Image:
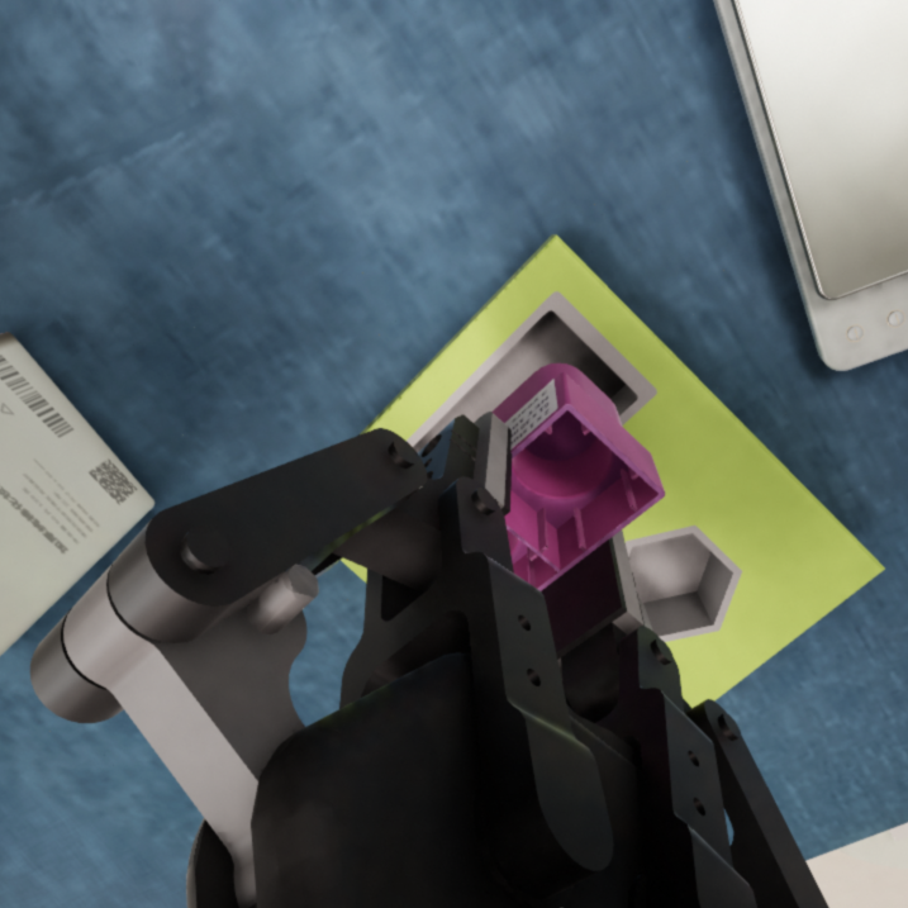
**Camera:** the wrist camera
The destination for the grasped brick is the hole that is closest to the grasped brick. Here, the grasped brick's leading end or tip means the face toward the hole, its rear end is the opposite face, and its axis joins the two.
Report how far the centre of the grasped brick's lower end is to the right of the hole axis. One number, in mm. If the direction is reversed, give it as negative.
0.5
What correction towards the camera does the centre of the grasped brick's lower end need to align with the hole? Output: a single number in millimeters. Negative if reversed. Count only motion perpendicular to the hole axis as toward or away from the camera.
0.4
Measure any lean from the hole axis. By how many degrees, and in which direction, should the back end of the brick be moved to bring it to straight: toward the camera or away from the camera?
11°, toward the camera
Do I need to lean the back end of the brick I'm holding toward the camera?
Yes.
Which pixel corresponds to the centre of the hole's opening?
(513, 432)
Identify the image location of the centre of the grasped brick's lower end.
(514, 456)
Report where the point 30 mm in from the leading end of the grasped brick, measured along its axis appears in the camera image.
(515, 516)
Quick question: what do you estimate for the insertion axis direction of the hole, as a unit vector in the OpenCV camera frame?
[0.08, -0.25, 0.96]
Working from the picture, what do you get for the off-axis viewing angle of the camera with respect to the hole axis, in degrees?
15°
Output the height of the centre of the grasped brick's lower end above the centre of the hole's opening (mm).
22.5 mm
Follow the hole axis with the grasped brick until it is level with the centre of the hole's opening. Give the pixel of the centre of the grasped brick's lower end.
(515, 434)
